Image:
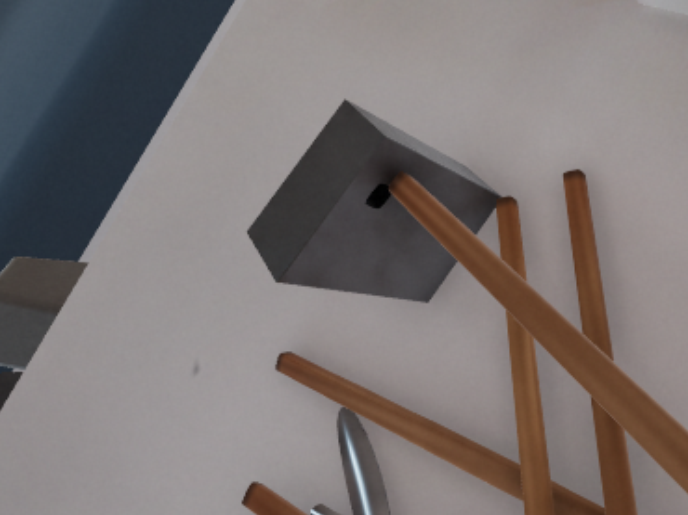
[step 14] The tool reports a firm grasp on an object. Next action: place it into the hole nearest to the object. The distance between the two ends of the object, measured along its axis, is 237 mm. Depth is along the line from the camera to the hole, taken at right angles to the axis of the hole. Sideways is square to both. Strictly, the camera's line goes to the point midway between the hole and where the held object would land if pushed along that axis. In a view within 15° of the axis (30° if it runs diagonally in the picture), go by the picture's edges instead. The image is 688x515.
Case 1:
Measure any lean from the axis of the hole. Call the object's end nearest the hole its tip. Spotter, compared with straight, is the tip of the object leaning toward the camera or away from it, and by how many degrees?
Away from the camera, 4°
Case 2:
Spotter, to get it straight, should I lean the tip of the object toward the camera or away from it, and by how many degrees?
Toward the camera, 4°
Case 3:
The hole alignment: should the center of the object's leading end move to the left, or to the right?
Left
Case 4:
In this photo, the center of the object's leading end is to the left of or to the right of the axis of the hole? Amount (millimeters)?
Right, 7.2 mm
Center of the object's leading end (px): [399, 182]
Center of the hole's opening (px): [379, 196]
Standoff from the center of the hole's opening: 1.2 mm
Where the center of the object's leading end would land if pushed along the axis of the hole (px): [397, 180]
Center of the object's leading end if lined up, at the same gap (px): [381, 198]
